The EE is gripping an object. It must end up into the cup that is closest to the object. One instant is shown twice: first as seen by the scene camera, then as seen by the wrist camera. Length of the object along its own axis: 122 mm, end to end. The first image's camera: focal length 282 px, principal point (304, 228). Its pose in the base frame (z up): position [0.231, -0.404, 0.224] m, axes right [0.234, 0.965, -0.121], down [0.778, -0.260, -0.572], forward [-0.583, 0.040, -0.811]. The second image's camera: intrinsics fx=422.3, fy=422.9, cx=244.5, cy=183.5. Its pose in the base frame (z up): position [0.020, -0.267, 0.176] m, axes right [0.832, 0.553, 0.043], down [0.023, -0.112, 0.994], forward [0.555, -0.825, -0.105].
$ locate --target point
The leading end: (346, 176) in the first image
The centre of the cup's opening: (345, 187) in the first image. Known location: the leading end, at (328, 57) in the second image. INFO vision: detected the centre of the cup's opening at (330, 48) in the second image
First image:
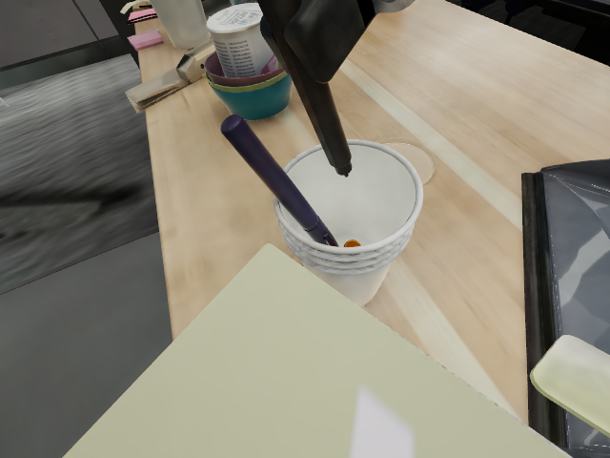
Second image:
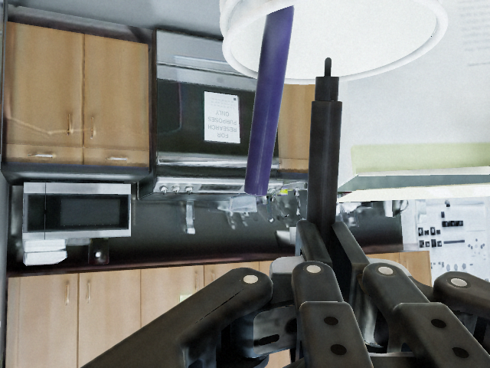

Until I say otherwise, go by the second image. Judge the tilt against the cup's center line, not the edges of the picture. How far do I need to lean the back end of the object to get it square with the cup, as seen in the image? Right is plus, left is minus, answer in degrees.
6.8°

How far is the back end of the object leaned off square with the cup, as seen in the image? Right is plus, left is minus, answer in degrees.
-6.8°

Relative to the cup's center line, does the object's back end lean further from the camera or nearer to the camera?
further

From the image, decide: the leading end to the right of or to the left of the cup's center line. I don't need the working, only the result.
left

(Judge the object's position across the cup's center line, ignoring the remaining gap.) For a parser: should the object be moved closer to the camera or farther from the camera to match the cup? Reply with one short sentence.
It should be moved farther from the camera.

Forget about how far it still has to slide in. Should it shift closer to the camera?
No
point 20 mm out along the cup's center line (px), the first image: (345, 158)
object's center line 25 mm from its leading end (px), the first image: (334, 144)
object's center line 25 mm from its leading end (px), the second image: (324, 127)
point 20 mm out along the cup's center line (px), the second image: (333, 101)
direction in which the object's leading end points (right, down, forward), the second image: [0.02, -0.99, -0.17]
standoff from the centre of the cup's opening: 5 mm
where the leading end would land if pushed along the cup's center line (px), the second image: (327, 44)
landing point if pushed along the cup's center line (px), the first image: (346, 182)

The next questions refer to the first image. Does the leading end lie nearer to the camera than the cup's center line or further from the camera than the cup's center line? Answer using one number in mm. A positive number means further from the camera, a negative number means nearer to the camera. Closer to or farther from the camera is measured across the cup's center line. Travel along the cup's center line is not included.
+4
